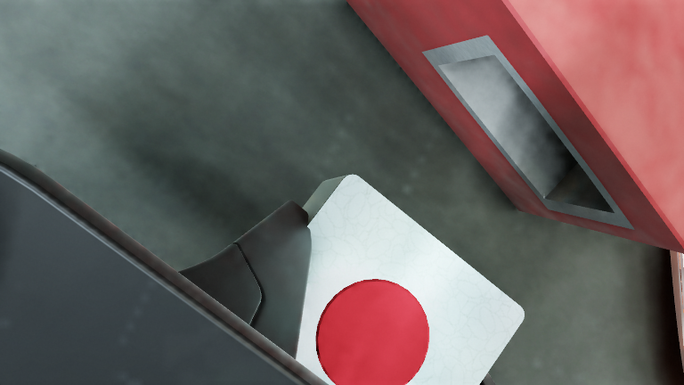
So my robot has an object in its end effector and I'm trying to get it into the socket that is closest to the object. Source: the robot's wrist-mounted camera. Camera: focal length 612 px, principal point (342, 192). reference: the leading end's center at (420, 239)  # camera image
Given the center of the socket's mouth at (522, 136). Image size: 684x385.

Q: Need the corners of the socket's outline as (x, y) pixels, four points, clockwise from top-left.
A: (437, 65), (495, 54), (616, 213), (543, 198)
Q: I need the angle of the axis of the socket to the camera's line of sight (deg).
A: 67.9 degrees
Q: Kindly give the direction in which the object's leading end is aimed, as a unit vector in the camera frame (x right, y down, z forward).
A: [0.60, -0.79, 0.14]
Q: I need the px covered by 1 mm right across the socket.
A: 5.0
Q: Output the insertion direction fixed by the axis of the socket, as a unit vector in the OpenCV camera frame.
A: [0.70, -0.70, 0.12]
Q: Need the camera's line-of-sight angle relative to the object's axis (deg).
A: 81.1 degrees
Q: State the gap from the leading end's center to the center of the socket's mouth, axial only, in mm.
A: 31.3 mm
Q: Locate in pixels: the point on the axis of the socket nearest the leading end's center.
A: (415, 246)
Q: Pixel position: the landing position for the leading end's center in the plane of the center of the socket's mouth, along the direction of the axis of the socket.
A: (538, 118)
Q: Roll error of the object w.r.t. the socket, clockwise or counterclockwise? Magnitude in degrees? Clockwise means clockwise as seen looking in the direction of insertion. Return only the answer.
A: Counterclockwise, 8.9 degrees
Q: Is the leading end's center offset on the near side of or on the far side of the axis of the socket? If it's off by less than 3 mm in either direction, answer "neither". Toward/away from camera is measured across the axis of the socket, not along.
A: Near side
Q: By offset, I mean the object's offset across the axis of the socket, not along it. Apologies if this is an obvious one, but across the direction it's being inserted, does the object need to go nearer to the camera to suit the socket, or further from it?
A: further
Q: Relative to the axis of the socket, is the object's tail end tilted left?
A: No
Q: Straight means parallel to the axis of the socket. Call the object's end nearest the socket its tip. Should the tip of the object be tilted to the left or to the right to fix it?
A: The tip should be tilted to the right.
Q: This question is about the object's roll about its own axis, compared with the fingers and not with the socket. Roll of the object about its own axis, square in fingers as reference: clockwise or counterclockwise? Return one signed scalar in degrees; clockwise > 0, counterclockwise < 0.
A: -9.0
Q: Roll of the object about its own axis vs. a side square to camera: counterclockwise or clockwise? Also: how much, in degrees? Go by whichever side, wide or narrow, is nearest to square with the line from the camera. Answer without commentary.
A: Clockwise, 16.9 degrees
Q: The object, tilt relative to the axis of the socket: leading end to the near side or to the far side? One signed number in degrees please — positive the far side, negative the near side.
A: 0.0
